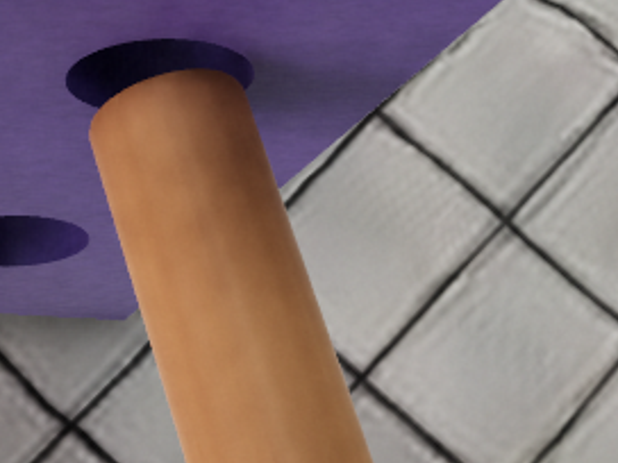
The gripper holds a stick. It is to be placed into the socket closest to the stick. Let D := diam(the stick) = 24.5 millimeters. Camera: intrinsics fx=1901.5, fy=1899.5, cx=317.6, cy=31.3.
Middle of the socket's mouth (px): (160, 78)
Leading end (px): (165, 109)
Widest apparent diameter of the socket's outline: 188 px
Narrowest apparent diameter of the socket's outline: 76 px
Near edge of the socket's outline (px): (158, 38)
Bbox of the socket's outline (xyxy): [65, 38, 253, 115]
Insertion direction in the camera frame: [-0.07, -0.90, 0.42]
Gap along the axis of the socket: 5.2 mm
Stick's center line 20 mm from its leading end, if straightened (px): (171, 234)
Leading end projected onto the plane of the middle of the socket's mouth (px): (164, 78)
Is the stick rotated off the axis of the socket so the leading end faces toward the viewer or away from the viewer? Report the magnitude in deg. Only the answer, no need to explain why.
Away, 5.0°
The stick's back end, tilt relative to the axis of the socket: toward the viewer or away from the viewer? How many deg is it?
Toward, 5.0°
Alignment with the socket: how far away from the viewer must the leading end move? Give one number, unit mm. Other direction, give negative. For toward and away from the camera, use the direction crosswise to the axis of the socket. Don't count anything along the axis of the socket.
0.2
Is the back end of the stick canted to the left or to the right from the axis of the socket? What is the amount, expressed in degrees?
Right, 13.6°
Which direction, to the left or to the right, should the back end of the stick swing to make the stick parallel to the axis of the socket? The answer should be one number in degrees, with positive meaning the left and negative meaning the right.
13.6
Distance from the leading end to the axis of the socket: 0.6 mm
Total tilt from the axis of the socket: 14.4°
